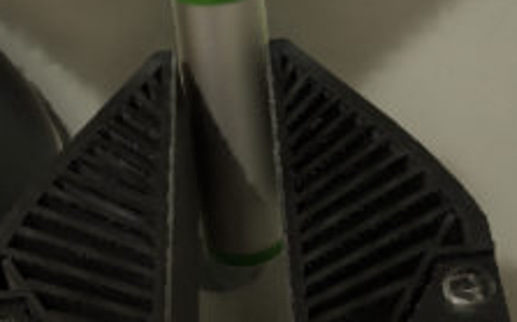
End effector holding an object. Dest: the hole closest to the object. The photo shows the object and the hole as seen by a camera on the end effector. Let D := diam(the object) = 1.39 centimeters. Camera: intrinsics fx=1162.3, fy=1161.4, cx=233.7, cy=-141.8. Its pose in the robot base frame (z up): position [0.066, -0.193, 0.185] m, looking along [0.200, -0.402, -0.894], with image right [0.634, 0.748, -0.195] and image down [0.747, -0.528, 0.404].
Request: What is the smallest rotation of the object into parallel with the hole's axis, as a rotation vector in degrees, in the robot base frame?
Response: [4, 5, -3]
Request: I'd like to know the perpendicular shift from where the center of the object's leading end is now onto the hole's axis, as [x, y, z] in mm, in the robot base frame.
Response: [-3.4, -4.7, -5.1]
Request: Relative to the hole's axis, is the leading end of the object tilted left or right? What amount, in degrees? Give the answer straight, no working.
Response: right, 1°
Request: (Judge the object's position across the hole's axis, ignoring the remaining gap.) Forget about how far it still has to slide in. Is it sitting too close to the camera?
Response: Yes
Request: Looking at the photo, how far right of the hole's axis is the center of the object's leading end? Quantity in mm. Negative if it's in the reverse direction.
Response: 4.2
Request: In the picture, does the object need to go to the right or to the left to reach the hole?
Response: It needs to go to the left.
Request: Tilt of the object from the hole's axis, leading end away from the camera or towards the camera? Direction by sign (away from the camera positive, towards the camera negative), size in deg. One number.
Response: -7
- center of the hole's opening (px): [223, 260]
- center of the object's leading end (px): [247, 250]
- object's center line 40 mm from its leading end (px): [221, 27]
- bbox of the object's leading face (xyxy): [206, 226, 287, 275]
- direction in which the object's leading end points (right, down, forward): [0.10, 0.95, 0.28]
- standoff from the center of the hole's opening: 7.5 mm
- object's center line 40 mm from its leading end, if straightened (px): [227, 42]
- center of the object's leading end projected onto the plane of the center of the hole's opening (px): [250, 285]
